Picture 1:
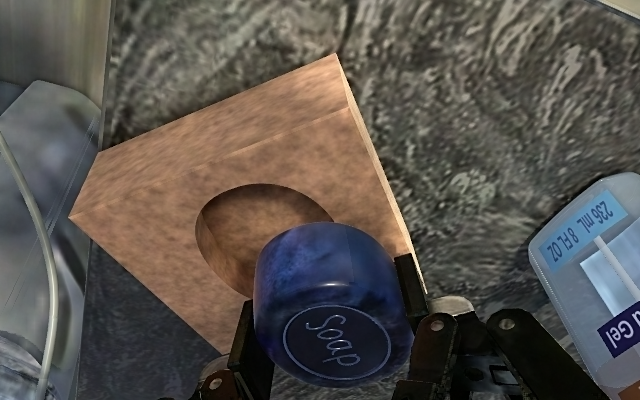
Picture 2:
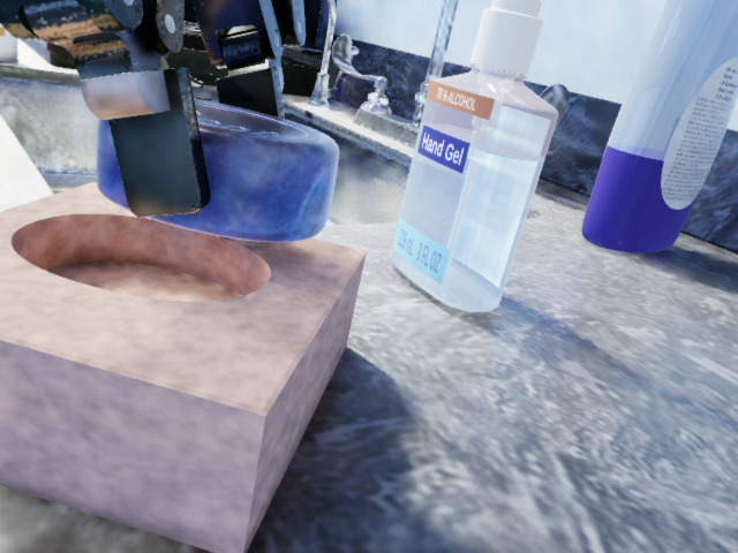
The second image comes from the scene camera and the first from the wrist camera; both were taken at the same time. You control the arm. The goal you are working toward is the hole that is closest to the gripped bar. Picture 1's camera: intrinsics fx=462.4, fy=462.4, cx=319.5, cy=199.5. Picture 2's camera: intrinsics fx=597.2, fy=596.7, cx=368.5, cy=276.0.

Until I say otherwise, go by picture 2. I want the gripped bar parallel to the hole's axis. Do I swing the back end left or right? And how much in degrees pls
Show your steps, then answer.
Leading end at (214, 207)
20 mm back along its center line: (221, 146)
If it were straight, that would be at (220, 146)
The difference has a component of 0.4 px right
At about 3.31 px/mm, that's 0.4 / 3.31 = 0.1 mm
Its back end leans asin(0.1 / 20) = 0° that way
Final answer: 0 degrees
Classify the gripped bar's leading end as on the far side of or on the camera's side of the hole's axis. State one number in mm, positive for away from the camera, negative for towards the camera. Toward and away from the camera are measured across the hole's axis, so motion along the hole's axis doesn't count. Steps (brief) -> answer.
Picture 2: leading end at (214, 207), hole at (146, 252)
Picture 1: leading end at (330, 281), hole at (275, 252)
Let g be the gap along the axis, d the offset away from picture 2's camera, and s the offset to the right in picture 2
s ≈ 19.0 mm
In picture 2 it looks 16.3 mm out along the axis: 0.92 g + 0.38 d - 0.02 s = 16.3
In picture 1 it looks 12.1 mm out along the axis: 0.75 g - 0.51 d + 0.42 s = 12.1
Solving: g = 13.4 mm, d = 11.6 mm
Final answer: 11.6
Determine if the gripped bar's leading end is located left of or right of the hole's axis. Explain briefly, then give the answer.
Leading end at (214, 207), hole at (146, 252)
Gap along the axis ≈ 13.3 mm
Pushed straight in, it lands at (210, 244)
Its miss has a component of 62.4 px right
Scale that way ≈ 3.28 px/mm
Offset = 62.4 / 3.28 = 19.0 mm
Final answer: Right
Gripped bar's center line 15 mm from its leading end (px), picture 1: (334, 312)
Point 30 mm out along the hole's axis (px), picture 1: (276, 313)
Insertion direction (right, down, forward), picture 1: [-0.08, -0.67, 0.74]
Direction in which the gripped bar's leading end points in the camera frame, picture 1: [-0.09, -0.67, 0.74]
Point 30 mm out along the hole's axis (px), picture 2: (153, 156)
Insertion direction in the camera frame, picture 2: [-0.20, 0.91, 0.37]
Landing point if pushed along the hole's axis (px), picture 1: (327, 256)
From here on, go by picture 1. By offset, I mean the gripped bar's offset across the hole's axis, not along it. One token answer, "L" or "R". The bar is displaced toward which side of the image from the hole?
R
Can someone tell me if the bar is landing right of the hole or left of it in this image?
It's landing right of it.
